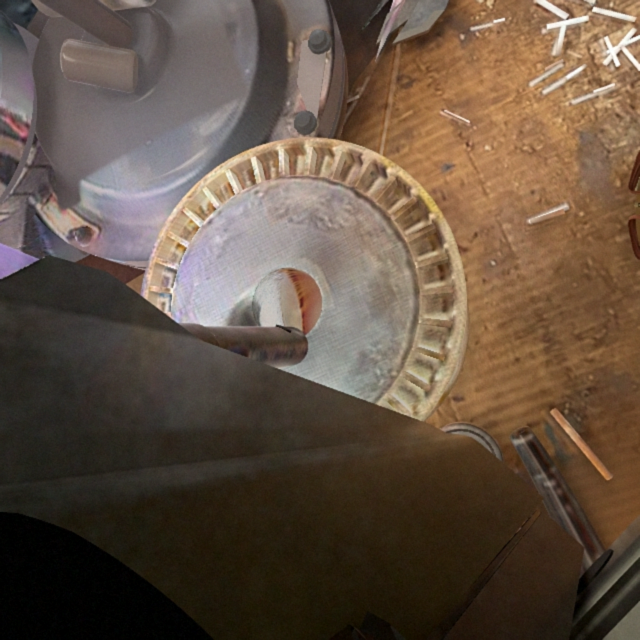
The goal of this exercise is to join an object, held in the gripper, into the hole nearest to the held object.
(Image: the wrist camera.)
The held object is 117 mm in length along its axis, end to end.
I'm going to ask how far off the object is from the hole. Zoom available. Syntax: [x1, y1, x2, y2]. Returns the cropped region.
[120, 180, 430, 490]
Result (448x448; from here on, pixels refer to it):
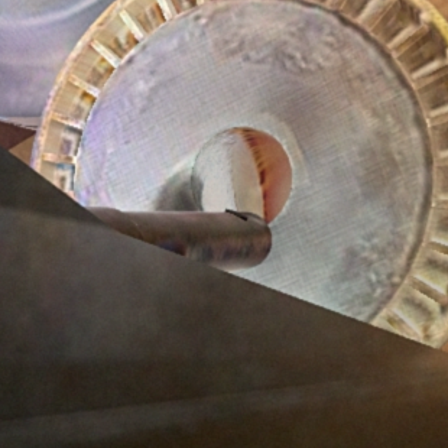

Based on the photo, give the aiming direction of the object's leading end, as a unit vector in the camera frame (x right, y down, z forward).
[0.28, 0.01, 0.96]

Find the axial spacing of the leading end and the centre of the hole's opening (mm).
2.9

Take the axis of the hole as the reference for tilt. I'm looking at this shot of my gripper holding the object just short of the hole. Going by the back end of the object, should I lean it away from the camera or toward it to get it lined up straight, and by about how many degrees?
Away from the camera, 2°

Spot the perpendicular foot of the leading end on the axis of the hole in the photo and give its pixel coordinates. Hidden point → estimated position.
[236, 178]

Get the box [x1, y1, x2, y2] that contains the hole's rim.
[190, 126, 292, 233]

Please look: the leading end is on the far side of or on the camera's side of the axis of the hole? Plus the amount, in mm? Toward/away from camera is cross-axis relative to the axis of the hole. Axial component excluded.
6.5 mm to the camera's side

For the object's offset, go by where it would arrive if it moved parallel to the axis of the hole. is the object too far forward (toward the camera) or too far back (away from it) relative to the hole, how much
too far forward, 6.5 mm

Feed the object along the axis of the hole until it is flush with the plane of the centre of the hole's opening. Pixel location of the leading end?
[249, 240]

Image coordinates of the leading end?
[245, 239]

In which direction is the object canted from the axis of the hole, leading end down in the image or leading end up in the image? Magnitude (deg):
5° up

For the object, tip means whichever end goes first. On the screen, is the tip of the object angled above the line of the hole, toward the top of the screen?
Yes

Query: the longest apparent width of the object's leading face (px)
57

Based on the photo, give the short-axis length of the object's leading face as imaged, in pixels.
53

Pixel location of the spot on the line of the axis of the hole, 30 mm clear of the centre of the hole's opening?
[191, 161]

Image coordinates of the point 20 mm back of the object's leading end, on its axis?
[215, 242]

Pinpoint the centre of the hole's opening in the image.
[240, 179]
